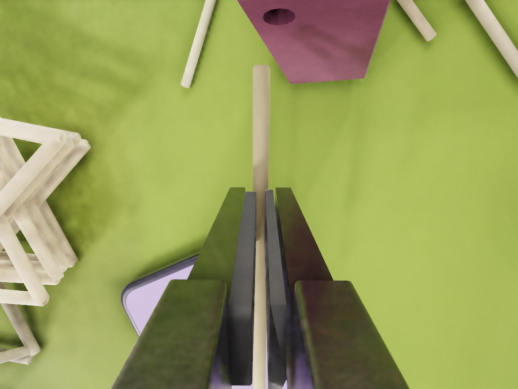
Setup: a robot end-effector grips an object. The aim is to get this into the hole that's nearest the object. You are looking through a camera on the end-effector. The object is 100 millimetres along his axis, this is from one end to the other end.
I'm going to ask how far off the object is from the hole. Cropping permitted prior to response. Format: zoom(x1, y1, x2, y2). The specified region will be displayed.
zoom(150, 0, 430, 280)
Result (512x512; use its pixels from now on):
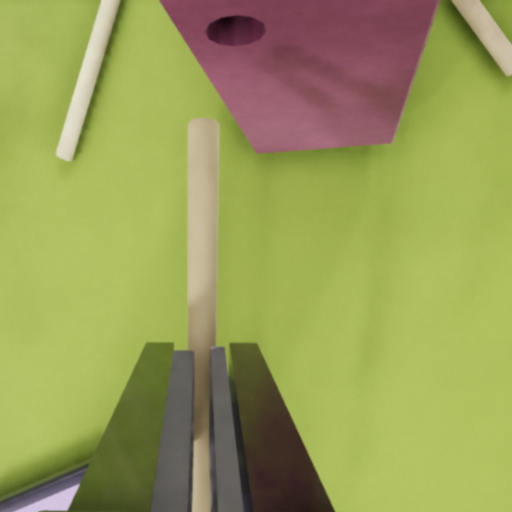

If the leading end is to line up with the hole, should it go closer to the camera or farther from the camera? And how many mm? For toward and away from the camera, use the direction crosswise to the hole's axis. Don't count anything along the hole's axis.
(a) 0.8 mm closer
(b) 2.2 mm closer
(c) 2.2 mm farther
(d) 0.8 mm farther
c

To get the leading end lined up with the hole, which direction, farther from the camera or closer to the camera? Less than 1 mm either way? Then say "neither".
farther

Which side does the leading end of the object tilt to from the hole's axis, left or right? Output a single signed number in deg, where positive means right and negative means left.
1

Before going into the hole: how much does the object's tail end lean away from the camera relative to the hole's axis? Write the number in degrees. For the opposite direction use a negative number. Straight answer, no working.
7

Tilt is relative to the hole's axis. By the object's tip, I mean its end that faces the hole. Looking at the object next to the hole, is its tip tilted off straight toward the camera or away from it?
Its tip is tilted off toward the camera.

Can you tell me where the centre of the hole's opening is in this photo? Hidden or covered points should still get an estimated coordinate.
[235, 31]

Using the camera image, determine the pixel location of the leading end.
[203, 120]

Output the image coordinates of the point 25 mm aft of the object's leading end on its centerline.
[202, 307]

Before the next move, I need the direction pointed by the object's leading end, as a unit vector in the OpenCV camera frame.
[0.01, -0.97, -0.25]

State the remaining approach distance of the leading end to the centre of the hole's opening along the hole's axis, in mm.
11.9 mm

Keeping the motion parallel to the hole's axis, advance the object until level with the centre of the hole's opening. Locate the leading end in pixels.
[203, 23]

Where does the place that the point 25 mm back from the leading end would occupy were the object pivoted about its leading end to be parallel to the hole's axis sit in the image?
[203, 309]
